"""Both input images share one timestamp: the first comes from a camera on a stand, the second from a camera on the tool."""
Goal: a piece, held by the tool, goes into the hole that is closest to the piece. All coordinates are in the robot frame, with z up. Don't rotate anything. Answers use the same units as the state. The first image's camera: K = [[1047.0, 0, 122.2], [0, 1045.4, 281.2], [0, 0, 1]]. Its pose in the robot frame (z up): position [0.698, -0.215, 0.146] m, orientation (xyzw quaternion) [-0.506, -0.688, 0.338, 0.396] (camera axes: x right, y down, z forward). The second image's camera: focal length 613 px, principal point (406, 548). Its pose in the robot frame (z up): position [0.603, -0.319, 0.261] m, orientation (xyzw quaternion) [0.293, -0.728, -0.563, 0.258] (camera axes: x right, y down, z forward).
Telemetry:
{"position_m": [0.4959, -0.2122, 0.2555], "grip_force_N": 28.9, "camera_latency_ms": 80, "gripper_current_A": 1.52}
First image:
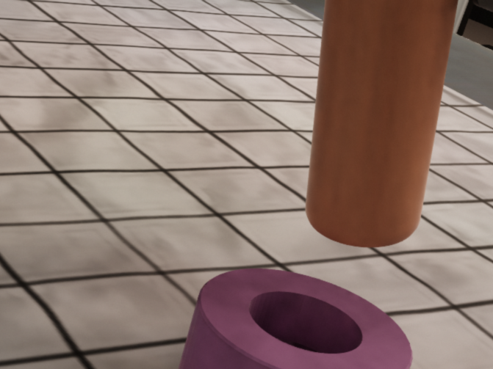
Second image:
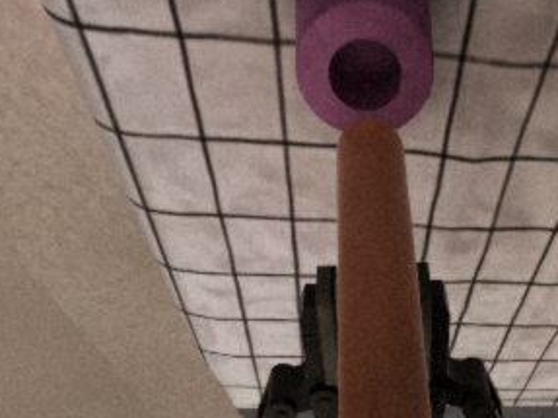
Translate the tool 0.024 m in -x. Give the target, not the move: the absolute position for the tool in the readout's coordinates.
[0.4719, -0.2122, 0.2555]
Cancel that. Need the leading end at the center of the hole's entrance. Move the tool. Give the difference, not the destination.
[0.0066, -0.0056, -0.0259]
